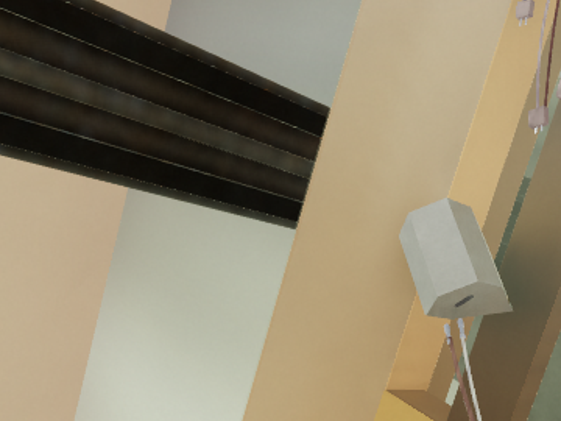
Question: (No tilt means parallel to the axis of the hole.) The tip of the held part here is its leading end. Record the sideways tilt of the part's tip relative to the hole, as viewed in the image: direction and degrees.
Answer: Right, 4°

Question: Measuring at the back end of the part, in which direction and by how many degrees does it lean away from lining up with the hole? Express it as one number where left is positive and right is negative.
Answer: +4°

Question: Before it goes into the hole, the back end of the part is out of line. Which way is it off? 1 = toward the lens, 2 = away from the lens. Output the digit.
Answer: 1

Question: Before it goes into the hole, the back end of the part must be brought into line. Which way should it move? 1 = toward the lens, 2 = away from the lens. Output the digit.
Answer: 2

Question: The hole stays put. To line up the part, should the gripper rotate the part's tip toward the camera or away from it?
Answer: Rotate the tip 19° toward the camera.

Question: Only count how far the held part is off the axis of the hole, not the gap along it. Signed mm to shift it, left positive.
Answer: -5.1 mm

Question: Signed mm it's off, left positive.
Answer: 5.1 mm

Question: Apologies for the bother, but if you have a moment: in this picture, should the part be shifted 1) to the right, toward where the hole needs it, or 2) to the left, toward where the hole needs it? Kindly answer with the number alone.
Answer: 1

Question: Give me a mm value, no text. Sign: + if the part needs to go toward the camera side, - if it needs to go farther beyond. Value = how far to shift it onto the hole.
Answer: 3.3
